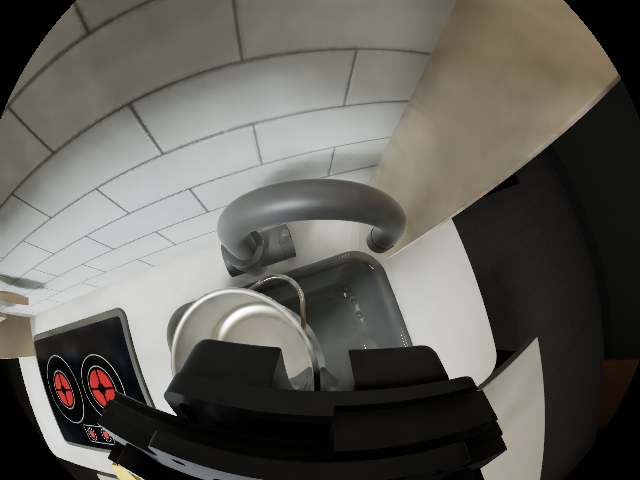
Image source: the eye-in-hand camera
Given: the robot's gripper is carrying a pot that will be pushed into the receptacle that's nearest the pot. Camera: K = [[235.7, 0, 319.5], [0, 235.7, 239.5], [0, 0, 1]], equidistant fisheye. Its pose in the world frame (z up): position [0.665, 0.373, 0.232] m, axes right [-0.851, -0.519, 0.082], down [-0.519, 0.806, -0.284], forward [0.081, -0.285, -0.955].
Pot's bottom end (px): [263, 363]
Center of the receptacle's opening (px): [291, 368]
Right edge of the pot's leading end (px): [319, 368]
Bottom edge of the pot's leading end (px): [263, 414]
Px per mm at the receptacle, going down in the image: 1.0
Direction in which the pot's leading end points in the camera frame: [0.20, 0.33, 0.92]

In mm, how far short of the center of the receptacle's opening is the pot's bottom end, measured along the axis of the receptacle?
Can't tell exactly from nearly end-on: probably 3 to 28 mm. A side view would help.
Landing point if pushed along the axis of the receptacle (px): [266, 359]

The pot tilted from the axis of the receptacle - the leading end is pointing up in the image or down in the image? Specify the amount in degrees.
3 degrees down

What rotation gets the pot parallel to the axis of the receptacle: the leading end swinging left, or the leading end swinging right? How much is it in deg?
16 degrees left

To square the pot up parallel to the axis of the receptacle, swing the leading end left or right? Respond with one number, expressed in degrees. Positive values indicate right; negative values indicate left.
-16

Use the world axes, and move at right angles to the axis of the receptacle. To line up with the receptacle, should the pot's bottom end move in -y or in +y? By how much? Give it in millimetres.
5.1 mm -y

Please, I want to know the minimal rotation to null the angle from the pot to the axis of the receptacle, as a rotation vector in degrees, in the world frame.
[6, -15, 0]

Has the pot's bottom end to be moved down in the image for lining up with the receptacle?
Yes

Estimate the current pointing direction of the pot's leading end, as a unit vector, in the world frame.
[-0.27, -0.10, -0.96]

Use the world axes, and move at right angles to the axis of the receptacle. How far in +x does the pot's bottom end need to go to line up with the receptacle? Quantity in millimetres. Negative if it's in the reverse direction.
-25.1

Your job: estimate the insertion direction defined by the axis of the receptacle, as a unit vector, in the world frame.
[0.00, 0.00, -1.00]

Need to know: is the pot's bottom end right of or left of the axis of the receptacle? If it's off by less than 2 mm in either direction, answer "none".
Left
